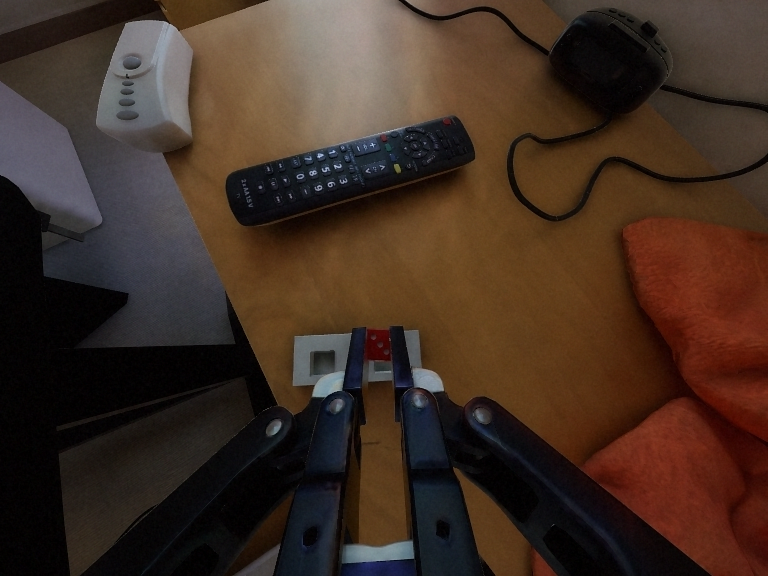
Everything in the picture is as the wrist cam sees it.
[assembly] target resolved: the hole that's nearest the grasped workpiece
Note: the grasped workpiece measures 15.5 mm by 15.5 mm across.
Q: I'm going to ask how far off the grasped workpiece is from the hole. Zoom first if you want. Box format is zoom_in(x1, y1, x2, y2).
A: zoom_in(320, 290, 430, 400)
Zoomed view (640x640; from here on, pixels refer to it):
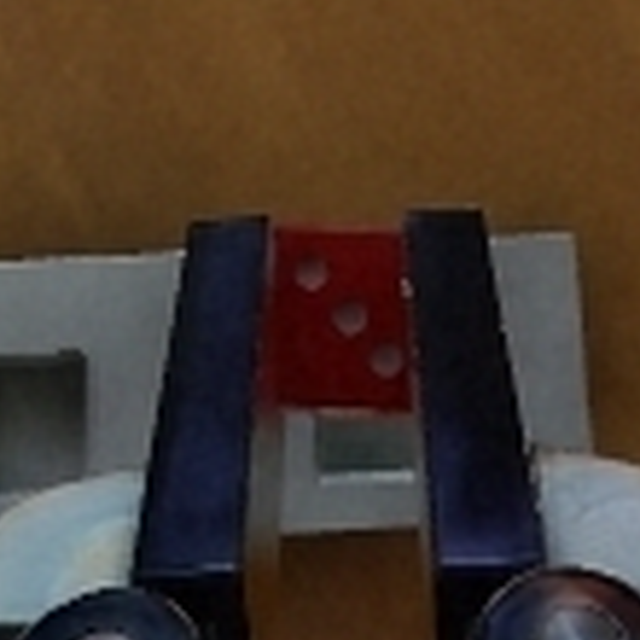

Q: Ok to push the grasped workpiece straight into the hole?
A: Not yet. Tilt the grasped workpiece's tail end 3.0° right and 8.6° down in the image, pivoting on its leading end. Roll it 5.8° counterclockwise, as seen from its tail end. Move the grasped workpiece 3.9 mm right and 10.3 mm down in the image. Then slide it straight in.
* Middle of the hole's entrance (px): [382, 408]
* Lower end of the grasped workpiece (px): [355, 333]
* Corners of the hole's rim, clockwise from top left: [308, 338], [448, 331], [456, 478], [314, 486]
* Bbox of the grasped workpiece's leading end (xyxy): [269, 250, 437, 421]
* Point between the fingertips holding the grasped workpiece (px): [343, 301]
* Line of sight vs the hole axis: 5.8°
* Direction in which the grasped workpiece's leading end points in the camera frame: [0.02, 0.36, 0.93]
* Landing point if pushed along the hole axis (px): [350, 321]
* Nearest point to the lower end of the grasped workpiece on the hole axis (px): [395, 444]
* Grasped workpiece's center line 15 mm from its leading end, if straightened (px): [357, 341]
